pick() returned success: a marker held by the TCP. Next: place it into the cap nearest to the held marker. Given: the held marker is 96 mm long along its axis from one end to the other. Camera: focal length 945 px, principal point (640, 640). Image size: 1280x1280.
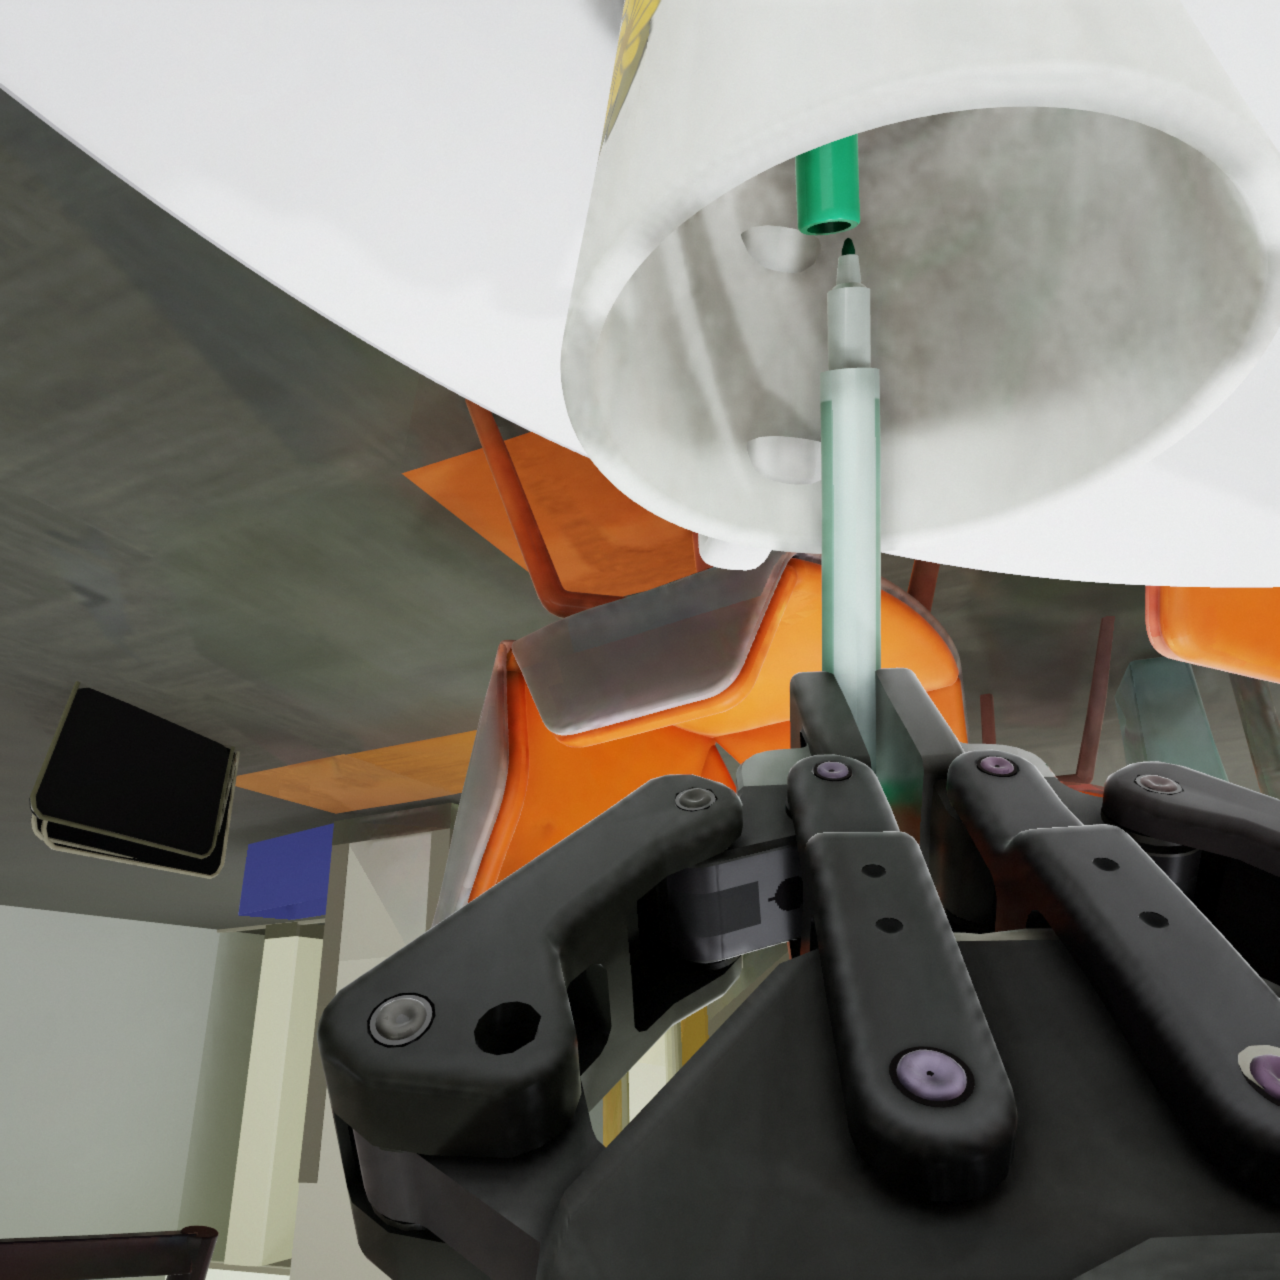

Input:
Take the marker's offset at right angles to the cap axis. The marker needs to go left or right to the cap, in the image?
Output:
Left
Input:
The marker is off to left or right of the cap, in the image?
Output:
Right
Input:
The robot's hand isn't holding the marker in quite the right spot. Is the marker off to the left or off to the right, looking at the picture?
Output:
It's off to the right.
